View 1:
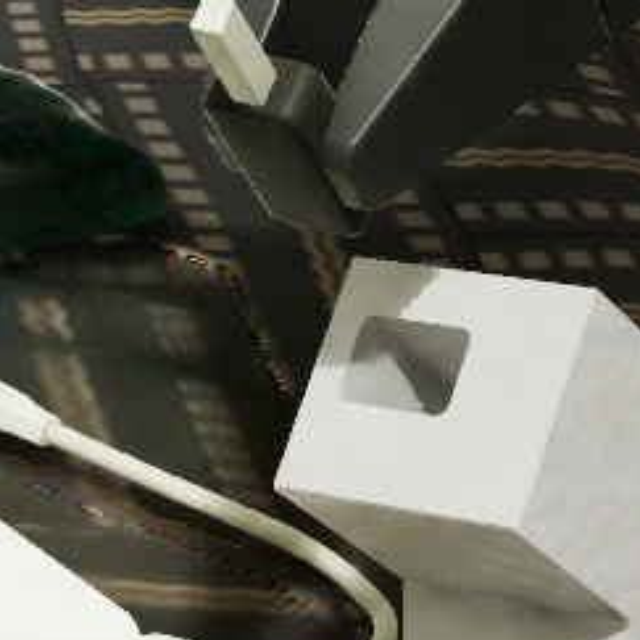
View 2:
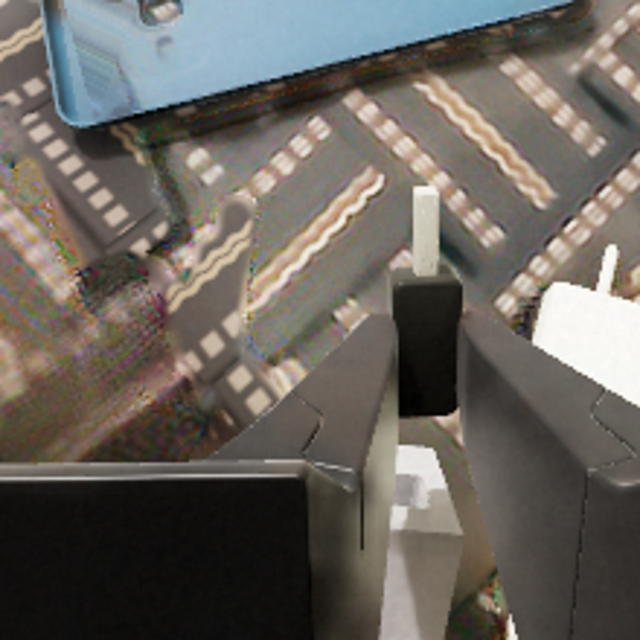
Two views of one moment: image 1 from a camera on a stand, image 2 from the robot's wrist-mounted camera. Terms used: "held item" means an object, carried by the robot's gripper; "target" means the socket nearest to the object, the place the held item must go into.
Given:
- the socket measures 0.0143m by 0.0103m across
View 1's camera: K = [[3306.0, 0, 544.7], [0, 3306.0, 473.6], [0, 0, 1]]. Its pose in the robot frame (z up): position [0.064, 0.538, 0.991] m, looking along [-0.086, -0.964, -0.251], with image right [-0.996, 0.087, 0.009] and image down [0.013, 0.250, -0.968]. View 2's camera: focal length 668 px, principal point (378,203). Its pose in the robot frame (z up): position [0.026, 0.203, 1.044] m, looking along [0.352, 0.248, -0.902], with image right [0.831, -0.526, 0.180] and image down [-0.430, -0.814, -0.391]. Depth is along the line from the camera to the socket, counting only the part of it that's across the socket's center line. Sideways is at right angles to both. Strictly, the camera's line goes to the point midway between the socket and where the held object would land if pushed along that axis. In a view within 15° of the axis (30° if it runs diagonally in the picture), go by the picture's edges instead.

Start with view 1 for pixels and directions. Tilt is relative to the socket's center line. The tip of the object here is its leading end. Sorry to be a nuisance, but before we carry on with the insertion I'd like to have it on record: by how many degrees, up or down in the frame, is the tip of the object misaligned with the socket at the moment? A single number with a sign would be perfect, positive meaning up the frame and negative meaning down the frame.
-10°
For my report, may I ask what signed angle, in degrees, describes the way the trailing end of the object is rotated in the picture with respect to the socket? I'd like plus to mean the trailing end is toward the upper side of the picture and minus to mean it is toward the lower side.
+10°
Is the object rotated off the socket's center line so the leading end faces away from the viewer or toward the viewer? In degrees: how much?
7° away
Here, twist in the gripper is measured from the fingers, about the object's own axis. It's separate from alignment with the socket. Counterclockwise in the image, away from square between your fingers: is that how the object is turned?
Yes
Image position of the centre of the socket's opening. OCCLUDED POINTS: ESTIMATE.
(404,365)
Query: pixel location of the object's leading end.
(330,205)
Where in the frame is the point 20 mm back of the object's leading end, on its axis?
(269,103)
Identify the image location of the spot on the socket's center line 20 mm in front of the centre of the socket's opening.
(312,290)
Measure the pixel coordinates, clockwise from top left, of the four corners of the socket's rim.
(365,313), (474,329), (444,417), (335,400)
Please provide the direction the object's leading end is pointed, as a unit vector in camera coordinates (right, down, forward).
[0.24, 0.43, 0.87]
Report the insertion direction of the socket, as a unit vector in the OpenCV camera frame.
[0.44, 0.36, 0.82]
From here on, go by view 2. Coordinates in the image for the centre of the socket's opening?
(389,488)
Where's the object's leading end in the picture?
(422,407)
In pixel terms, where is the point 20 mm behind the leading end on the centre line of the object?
(424,295)
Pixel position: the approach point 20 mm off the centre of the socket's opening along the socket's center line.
(408,386)
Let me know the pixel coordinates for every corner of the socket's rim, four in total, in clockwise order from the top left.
(349,468), (422,475), (432,508), (352,501)
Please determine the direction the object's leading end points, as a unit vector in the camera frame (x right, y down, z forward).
[0.00, 0.96, 0.28]
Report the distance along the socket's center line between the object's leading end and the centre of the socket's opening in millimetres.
20.7 mm
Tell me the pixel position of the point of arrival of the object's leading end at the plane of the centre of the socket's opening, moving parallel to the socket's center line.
(401,520)
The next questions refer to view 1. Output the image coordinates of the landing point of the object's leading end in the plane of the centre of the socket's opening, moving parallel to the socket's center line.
(424,286)
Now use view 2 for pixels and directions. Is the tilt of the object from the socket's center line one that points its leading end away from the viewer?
yes
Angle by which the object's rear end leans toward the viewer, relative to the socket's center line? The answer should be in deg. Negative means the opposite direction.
9
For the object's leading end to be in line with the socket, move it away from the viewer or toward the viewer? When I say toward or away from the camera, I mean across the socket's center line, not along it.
away
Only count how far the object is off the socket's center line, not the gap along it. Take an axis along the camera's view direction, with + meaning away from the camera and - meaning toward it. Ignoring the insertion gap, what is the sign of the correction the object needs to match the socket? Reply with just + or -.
+
